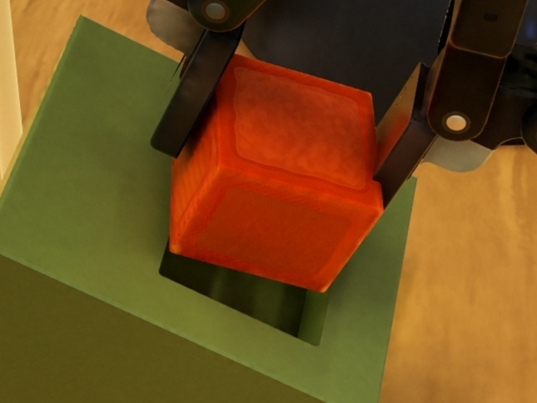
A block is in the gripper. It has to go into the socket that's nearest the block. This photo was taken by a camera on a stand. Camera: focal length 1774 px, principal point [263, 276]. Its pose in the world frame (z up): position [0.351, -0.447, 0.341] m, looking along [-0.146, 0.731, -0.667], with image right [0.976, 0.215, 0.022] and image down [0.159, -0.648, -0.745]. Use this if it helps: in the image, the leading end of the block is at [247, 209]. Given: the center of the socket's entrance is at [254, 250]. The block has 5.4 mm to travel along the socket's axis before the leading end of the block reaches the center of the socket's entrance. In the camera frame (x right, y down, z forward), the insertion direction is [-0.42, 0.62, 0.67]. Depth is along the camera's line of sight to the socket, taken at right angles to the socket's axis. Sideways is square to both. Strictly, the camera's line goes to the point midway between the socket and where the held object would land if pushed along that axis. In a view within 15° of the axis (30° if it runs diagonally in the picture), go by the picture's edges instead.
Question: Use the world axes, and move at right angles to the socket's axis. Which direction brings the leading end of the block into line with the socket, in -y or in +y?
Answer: -y

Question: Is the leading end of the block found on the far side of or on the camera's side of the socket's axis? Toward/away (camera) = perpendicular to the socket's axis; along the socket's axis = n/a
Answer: Far side

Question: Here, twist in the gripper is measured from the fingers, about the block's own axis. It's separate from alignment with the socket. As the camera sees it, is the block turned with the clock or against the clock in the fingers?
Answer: against

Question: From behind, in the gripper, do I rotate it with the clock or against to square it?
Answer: with

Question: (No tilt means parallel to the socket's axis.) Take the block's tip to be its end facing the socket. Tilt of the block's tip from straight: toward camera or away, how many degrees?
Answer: Away, 3°

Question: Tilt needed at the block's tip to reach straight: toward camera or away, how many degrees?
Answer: Toward, 3°

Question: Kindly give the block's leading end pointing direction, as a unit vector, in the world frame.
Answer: [-0.39, 0.05, -0.92]

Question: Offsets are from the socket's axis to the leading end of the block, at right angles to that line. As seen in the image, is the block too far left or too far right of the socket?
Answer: Too far left

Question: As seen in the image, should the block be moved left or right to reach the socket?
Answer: Right

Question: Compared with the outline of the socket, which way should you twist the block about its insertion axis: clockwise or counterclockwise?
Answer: Twist it clockwise.

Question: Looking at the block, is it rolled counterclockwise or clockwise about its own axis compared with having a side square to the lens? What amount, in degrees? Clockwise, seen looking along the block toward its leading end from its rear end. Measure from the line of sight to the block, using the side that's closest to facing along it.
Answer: Counterclockwise, 23°

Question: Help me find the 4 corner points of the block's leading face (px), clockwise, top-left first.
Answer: [172, 126], [320, 169], [324, 295], [167, 253]

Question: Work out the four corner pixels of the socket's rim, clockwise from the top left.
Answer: [193, 158], [344, 229], [318, 348], [156, 273]

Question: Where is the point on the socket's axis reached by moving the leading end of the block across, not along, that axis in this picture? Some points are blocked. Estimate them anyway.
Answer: [264, 235]

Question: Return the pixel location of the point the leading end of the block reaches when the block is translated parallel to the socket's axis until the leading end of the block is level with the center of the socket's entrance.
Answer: [237, 224]

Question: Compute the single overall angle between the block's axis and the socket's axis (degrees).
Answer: 3°
